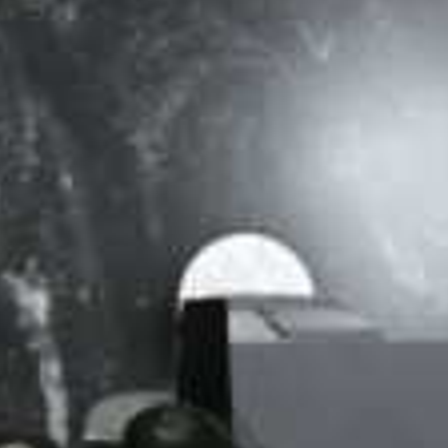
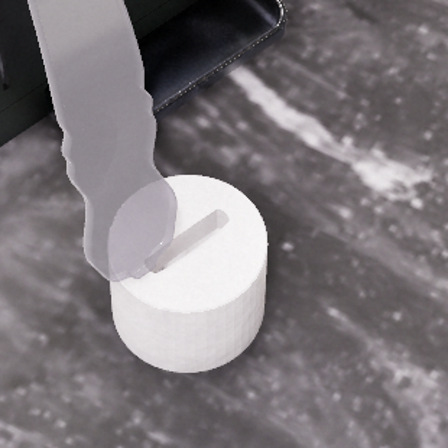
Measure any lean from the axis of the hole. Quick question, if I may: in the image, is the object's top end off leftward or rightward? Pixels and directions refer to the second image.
It is off 7.0° leftward.

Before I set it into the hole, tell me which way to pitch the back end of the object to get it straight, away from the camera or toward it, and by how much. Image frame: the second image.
Toward the camera by 10.4°

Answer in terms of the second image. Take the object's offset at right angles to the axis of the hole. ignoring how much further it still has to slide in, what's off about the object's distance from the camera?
it's too close

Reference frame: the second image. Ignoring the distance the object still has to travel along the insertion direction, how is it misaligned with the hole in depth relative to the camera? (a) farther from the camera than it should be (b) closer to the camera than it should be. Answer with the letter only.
b

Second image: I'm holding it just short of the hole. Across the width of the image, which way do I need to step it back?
To the right.
